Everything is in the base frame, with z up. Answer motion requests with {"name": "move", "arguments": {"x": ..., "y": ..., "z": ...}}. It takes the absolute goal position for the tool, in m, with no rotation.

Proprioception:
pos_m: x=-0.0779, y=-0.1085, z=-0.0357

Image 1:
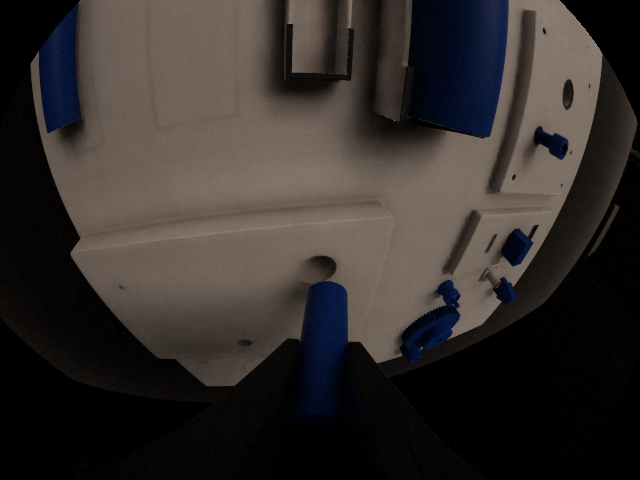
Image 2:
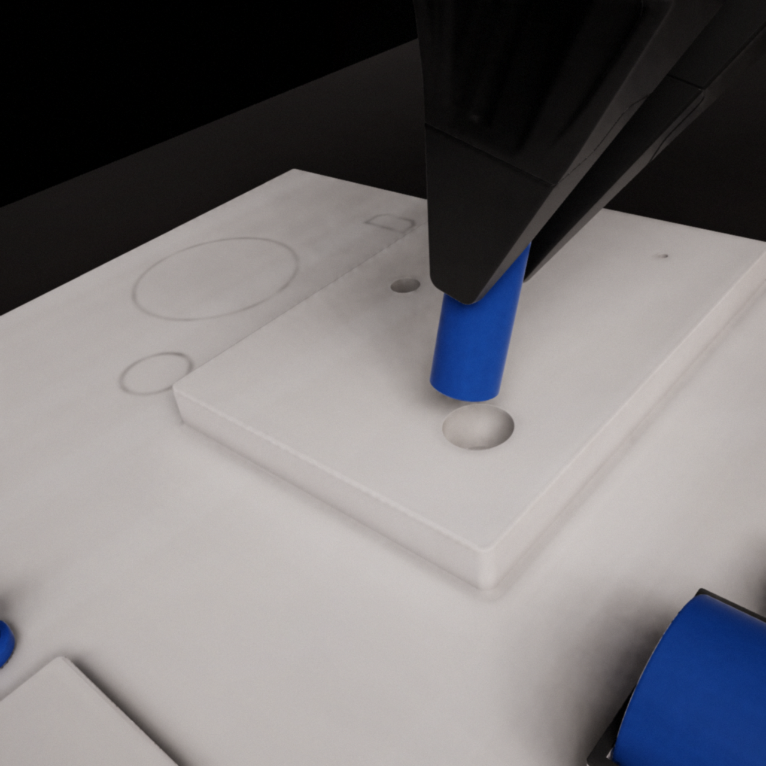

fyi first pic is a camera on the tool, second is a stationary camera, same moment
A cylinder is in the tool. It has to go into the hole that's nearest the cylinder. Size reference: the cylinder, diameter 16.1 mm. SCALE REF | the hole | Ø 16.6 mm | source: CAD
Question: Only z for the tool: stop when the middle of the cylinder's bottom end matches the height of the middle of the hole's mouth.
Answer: {"name": "move", "arguments": {"x": -0.0779, "y": -0.1085, "z": -0.0478}}
